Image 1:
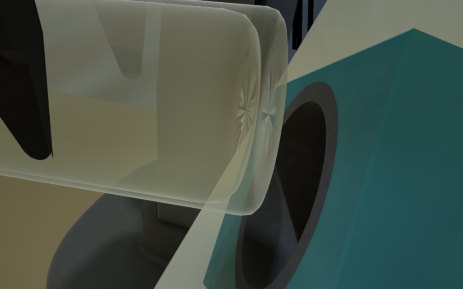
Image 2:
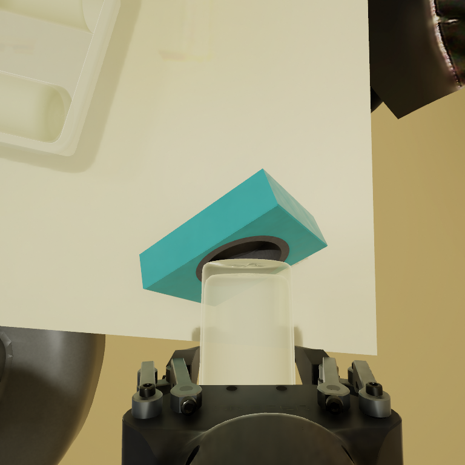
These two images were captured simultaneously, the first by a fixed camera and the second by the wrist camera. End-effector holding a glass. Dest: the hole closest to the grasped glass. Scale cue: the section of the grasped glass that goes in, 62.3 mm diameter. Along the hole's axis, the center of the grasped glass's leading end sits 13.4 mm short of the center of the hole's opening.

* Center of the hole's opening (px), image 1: (279, 193)
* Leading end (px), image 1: (272, 114)
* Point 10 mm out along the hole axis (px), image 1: (250, 183)
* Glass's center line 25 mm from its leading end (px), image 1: (193, 104)
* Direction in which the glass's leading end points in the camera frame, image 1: [0.97, 0.14, -0.21]
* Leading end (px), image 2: (246, 263)
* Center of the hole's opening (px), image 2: (243, 263)
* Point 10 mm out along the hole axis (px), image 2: (246, 274)
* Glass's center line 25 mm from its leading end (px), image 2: (246, 300)
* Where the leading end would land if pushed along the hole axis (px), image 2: (241, 248)
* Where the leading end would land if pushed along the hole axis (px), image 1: (313, 129)
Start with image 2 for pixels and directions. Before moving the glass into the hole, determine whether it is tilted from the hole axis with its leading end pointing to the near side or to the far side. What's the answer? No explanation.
Near side
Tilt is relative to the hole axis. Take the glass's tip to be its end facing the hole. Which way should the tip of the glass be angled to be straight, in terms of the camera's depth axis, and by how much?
Away from the camera, 19°
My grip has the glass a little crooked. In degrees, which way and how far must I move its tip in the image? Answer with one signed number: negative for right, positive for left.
17°
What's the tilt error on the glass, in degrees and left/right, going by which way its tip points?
17° right
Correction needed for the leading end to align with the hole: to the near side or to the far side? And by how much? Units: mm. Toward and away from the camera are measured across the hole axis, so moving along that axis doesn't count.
24.8 mm to the far side
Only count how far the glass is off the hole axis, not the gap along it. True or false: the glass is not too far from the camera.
True
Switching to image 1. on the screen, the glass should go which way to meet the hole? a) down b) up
a
